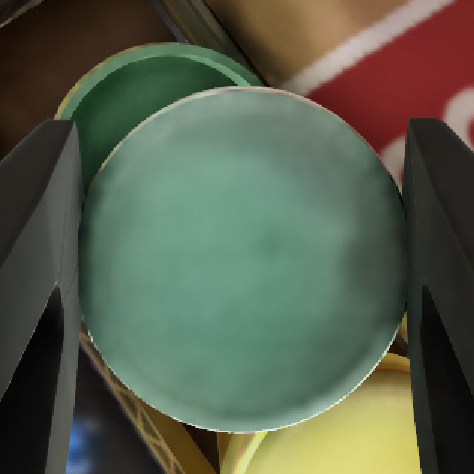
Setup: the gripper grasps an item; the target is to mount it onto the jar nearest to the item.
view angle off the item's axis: 9°

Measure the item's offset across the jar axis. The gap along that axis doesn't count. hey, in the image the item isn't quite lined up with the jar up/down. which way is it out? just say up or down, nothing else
down

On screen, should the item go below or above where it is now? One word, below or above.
above

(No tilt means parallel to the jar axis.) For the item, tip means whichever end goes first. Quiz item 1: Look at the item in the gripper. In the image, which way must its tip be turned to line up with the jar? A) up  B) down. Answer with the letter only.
B

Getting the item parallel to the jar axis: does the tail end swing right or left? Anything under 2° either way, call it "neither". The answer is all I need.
right

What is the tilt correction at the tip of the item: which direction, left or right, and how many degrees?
Left, 8°
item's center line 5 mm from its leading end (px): [243, 253]
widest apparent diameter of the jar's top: 251 px
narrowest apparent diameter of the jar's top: 243 px
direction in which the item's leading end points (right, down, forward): [-0.03, 0.07, 1.00]
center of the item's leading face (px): [244, 244]
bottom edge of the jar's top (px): [172, 293]

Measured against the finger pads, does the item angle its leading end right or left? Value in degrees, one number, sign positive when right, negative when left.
0
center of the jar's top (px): [173, 166]

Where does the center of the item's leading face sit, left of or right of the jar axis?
right
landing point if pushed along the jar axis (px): [232, 235]
